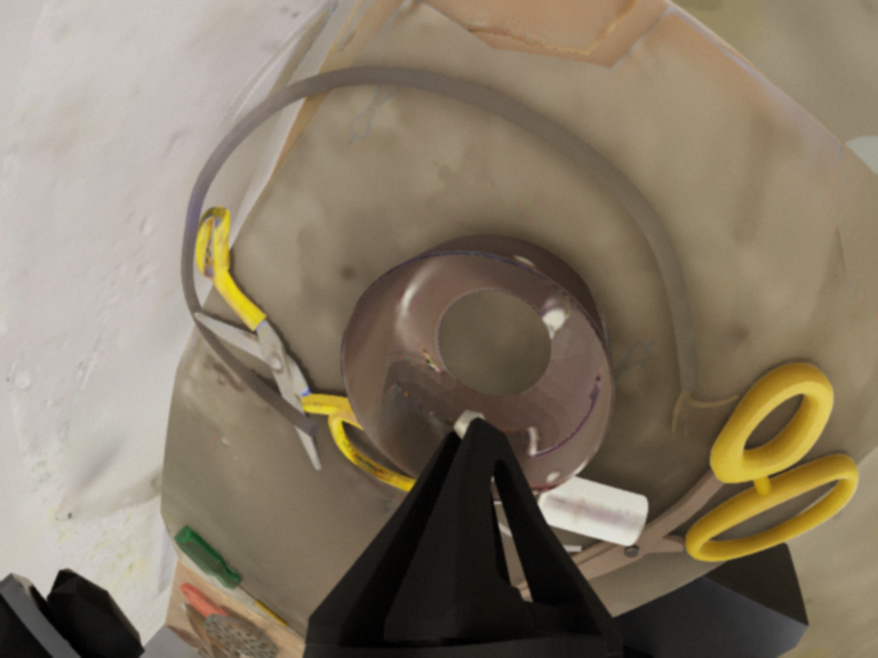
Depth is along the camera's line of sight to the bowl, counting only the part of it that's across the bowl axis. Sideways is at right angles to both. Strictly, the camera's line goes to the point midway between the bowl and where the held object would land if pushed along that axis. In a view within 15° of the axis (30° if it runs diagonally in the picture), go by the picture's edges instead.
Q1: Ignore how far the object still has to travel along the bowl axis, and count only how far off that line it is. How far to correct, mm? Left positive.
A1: 6.3 mm
